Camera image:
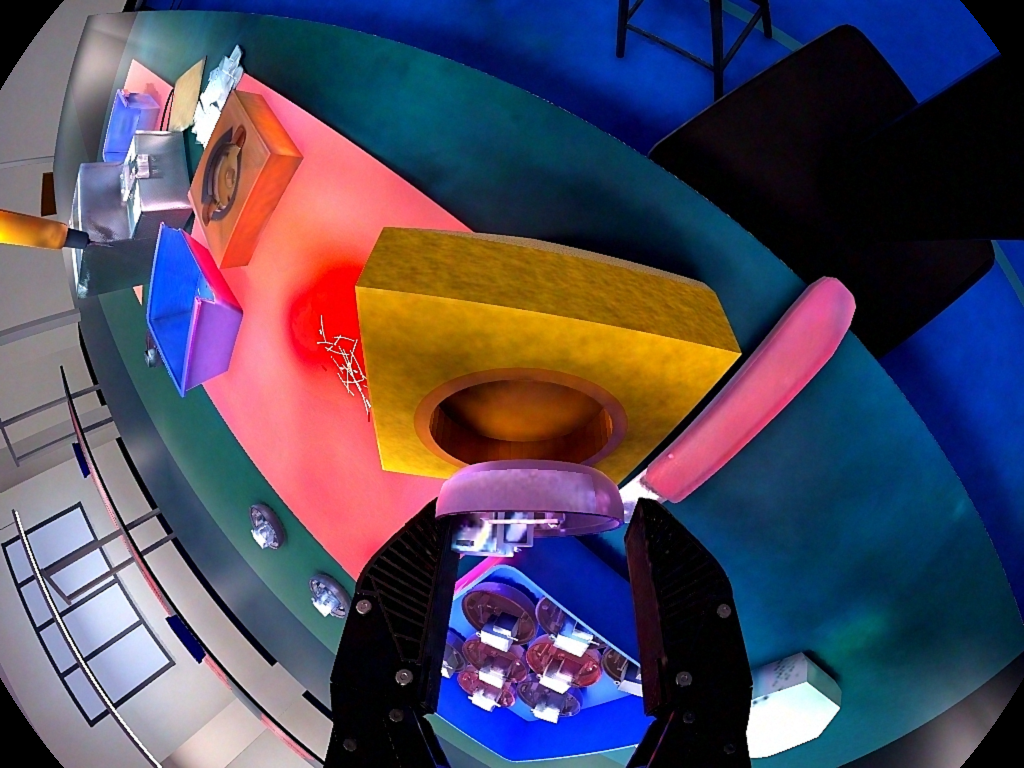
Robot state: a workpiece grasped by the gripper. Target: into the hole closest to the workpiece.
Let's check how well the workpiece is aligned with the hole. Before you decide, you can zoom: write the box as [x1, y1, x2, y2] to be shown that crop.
[350, 280, 710, 640]
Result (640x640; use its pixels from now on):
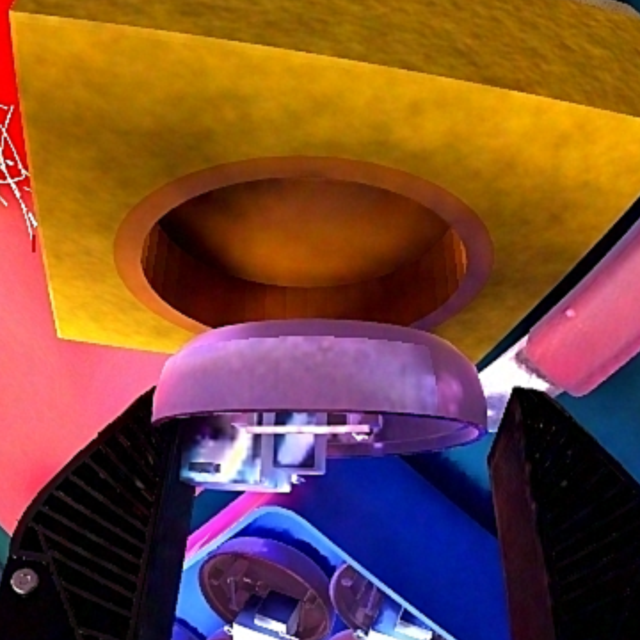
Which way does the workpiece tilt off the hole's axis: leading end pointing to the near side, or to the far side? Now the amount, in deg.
Near side, 9.1°
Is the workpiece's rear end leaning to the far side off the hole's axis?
Yes
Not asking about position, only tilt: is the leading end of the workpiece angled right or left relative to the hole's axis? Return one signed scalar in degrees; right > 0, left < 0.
+0.8
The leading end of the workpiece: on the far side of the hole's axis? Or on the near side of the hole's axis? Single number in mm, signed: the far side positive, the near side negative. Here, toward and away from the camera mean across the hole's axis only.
+7
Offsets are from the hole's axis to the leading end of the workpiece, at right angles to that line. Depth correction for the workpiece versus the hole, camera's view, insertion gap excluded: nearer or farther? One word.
nearer
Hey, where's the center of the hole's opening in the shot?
(303, 276)
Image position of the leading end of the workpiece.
(321, 358)
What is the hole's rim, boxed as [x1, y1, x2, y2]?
[140, 177, 465, 343]
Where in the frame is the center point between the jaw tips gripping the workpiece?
(320, 400)
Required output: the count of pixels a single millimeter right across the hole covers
5.0
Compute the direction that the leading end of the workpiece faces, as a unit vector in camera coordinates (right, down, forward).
[0.04, -0.88, 0.47]
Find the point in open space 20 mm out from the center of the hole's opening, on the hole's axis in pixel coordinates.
(301, 369)
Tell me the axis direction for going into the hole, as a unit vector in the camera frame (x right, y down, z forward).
[0.03, -0.80, 0.60]
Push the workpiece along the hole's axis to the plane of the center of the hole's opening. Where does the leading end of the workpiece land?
(321, 293)
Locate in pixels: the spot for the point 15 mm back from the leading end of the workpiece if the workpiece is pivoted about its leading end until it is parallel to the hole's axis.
(320, 430)
